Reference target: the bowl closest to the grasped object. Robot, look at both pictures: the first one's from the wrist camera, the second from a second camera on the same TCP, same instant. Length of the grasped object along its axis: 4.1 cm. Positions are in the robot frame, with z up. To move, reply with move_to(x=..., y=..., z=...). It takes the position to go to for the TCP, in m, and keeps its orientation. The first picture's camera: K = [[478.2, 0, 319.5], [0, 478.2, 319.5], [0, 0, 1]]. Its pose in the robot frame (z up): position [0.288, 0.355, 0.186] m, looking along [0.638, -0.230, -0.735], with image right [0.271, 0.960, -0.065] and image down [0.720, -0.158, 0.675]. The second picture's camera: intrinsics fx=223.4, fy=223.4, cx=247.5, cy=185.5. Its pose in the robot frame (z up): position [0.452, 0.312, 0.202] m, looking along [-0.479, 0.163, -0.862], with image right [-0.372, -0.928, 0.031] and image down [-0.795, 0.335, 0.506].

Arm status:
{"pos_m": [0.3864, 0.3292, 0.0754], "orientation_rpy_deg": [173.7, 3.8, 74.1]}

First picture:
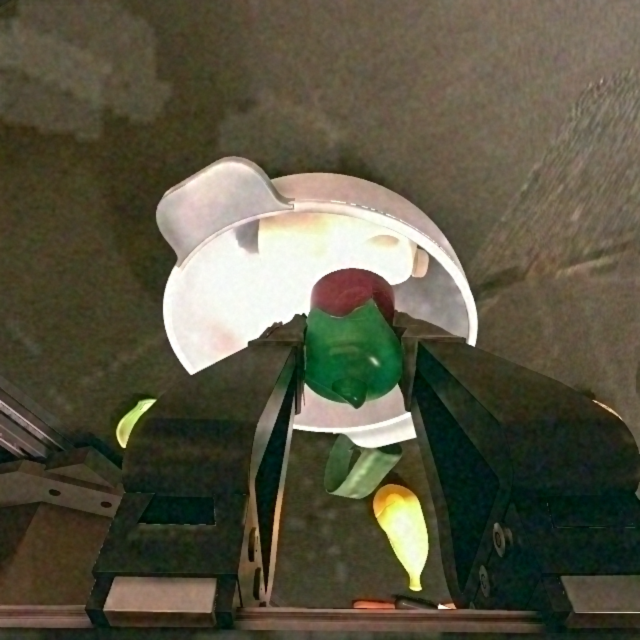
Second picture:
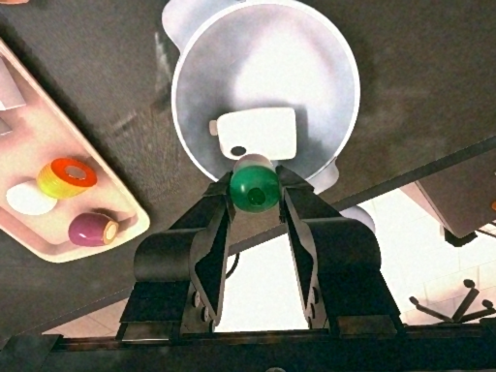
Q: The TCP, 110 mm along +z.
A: move_to(x=0.3864, y=0.3292, z=0.1854)
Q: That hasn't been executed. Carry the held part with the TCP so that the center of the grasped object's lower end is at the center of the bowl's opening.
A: move_to(x=0.4156, y=0.3082, z=0.0630)
